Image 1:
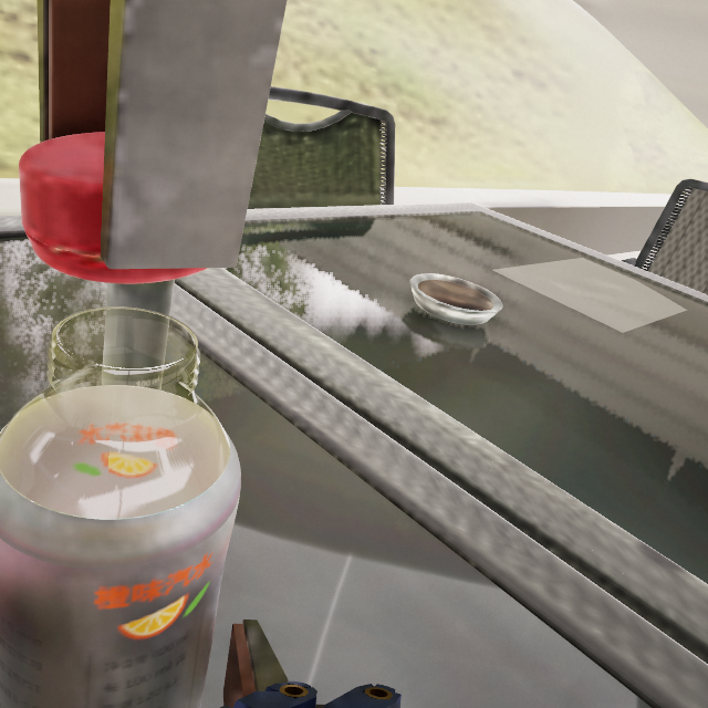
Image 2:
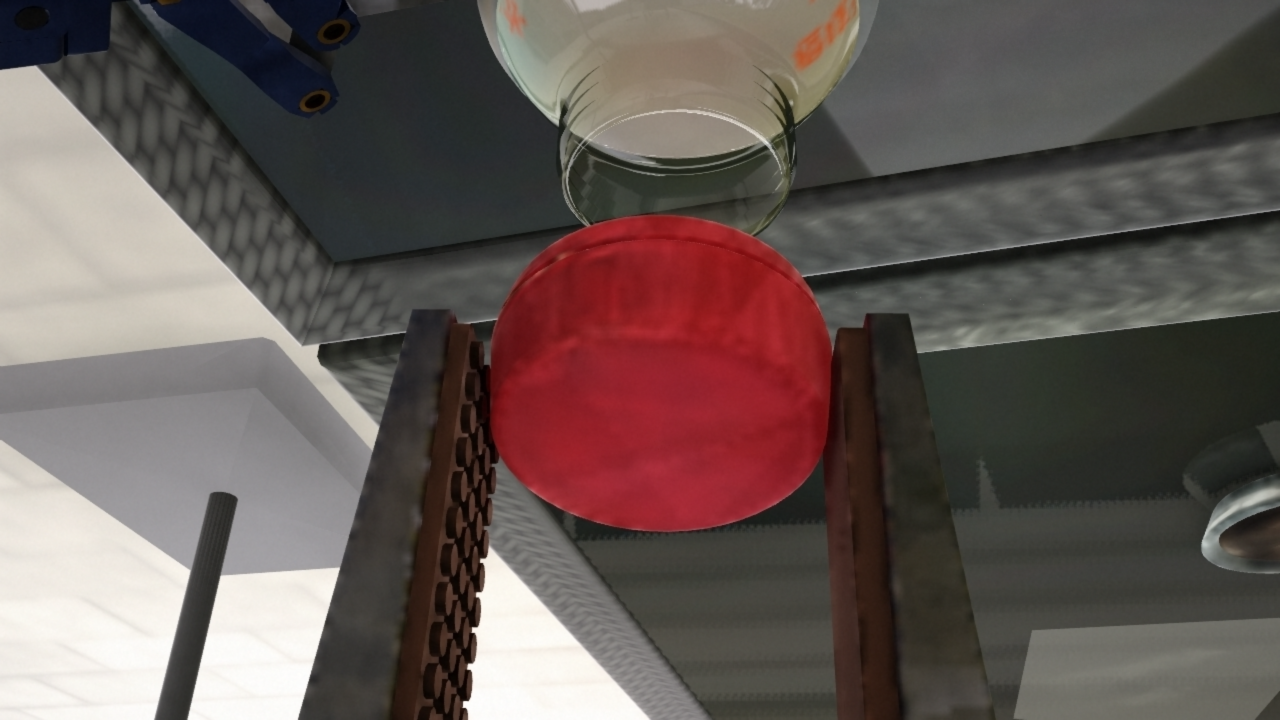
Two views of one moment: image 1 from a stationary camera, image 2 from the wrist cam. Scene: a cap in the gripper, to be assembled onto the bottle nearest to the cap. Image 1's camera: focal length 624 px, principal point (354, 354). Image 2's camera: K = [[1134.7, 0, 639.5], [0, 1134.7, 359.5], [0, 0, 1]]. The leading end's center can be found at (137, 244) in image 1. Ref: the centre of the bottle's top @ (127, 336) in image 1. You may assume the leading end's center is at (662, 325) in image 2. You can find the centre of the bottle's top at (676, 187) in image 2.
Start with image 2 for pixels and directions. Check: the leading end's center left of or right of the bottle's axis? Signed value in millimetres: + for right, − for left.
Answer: -2
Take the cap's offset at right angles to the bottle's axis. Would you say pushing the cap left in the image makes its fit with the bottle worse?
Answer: Yes
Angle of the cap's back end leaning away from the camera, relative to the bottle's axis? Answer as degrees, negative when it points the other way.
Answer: -9
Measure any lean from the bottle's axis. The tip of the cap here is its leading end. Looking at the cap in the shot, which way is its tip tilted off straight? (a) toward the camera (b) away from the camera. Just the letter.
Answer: b
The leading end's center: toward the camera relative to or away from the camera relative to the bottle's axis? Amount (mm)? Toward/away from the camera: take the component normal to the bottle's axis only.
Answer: 0 mm
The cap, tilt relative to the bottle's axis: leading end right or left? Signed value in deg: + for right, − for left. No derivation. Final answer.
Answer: 1
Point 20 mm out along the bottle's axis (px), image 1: (134, 249)
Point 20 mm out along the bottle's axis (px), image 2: (675, 314)
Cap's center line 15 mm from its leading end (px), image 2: (658, 424)
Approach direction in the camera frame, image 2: [0.02, -0.84, 0.53]
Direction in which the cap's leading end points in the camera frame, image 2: [0.04, -0.75, 0.66]
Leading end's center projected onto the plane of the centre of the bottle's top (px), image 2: (663, 188)
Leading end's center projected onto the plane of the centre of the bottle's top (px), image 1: (130, 339)
